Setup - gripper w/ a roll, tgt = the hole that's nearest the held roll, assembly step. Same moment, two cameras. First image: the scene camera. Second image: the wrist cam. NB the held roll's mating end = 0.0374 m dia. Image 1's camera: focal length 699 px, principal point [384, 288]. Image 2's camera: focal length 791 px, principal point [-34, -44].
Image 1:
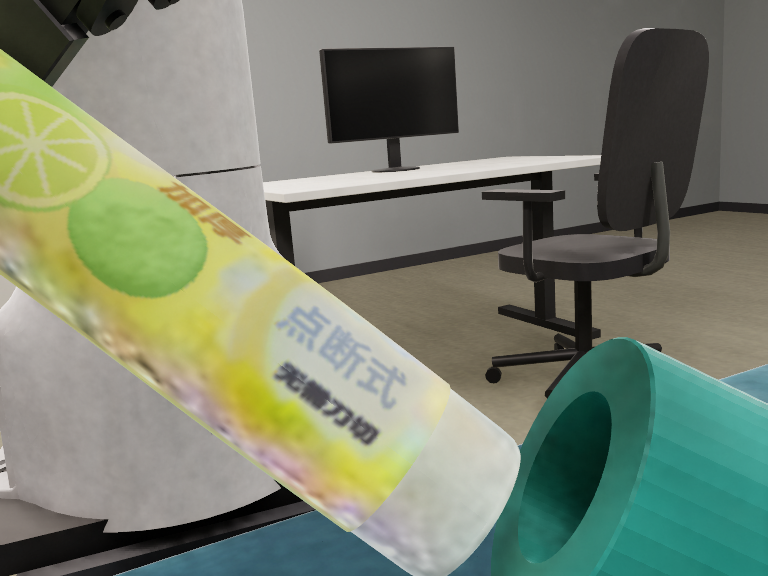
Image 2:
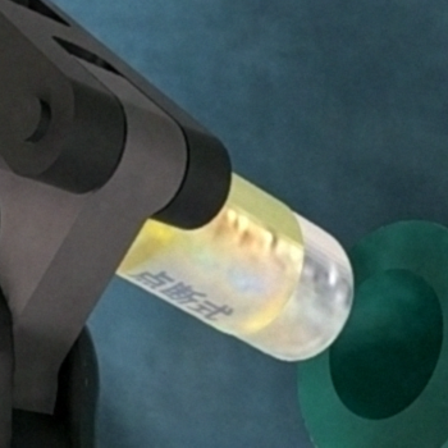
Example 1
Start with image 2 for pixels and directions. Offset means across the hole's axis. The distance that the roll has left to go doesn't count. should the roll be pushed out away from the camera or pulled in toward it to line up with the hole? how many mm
pulled in toward the camera, 15.1 mm
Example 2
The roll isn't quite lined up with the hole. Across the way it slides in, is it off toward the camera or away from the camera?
away
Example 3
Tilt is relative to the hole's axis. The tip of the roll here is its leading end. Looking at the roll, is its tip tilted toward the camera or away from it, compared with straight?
away
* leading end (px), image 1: [471, 510]
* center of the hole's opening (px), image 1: [561, 474]
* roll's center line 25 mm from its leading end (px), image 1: [378, 441]
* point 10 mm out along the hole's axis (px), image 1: [519, 454]
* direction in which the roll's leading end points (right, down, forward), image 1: [0.80, 0.60, 0.03]
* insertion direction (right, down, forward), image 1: [0.90, 0.43, 0.04]
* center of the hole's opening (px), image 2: [382, 339]
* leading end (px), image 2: [302, 294]
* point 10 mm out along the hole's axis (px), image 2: [348, 320]
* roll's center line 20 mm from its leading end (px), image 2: [247, 263]
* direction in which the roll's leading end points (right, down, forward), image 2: [0.83, 0.51, 0.23]
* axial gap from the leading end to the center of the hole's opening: 14.5 mm
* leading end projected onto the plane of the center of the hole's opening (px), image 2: [347, 320]
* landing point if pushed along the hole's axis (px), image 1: [532, 538]
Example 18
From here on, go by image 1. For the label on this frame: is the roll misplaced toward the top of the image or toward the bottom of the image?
Bottom
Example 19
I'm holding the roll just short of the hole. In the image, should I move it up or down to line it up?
up
